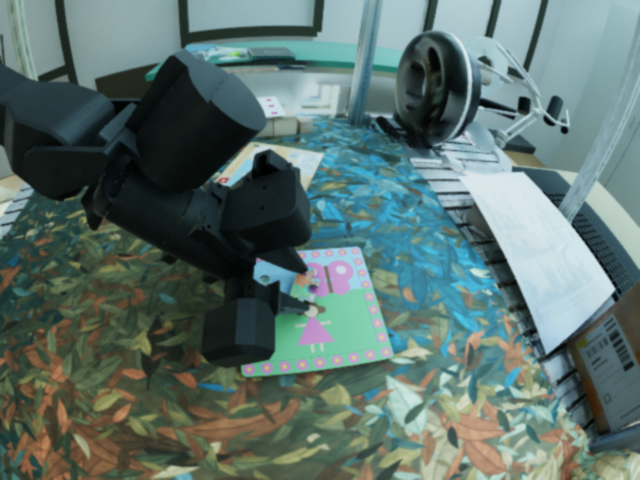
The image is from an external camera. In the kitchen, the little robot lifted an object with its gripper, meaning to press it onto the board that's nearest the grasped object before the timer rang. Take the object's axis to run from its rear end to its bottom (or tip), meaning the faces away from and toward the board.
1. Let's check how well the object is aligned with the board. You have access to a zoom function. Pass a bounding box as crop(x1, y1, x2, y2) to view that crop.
crop(210, 140, 530, 460)
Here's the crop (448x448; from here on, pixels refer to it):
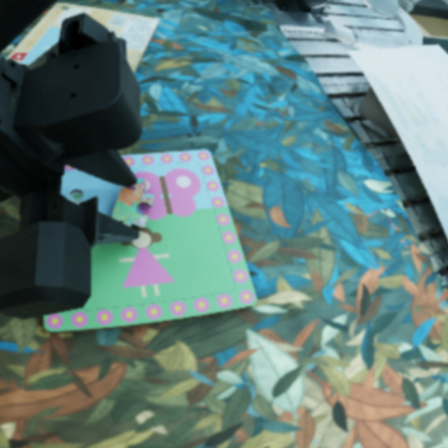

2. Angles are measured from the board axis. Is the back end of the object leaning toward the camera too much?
Yes

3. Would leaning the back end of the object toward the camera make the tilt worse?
Yes

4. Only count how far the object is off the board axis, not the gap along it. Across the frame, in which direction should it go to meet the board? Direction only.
right

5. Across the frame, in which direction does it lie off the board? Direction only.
left

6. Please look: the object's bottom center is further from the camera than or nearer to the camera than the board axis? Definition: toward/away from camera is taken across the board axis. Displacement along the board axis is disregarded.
further
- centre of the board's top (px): [139, 228]
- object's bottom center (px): [132, 208]
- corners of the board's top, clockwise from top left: [41, 160], [209, 148], [259, 304], [44, 332]
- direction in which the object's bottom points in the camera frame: [-0.07, 0.60, 0.80]
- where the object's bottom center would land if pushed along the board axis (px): [132, 211]
